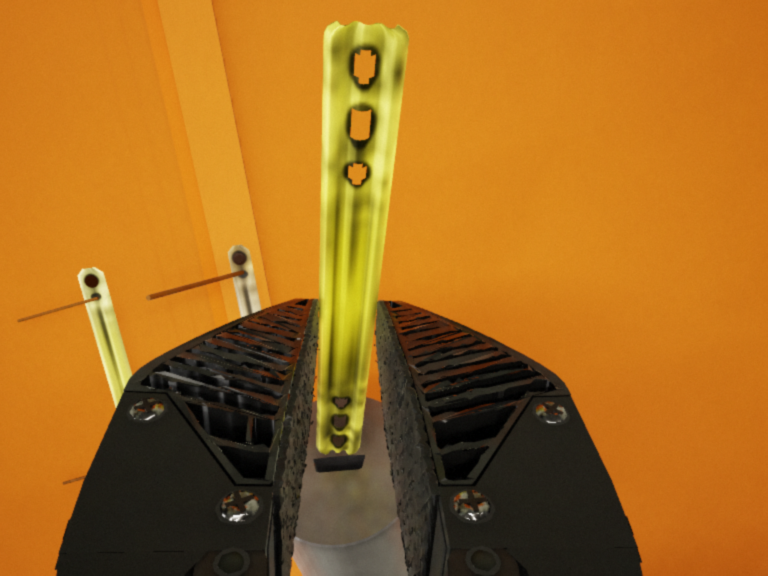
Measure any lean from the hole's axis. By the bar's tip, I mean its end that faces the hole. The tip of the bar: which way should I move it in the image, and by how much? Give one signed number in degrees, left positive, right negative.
-10°
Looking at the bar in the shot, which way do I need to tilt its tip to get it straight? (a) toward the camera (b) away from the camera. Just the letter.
a
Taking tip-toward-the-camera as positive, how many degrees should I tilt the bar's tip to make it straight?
4 degrees
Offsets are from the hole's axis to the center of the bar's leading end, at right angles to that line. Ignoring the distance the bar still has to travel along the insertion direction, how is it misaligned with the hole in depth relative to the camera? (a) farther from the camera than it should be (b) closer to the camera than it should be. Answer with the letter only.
a
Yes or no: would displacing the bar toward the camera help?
Yes
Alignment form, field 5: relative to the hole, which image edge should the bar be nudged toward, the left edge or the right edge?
Left edge
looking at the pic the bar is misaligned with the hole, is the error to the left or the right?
to the right
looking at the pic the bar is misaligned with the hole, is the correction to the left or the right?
to the left
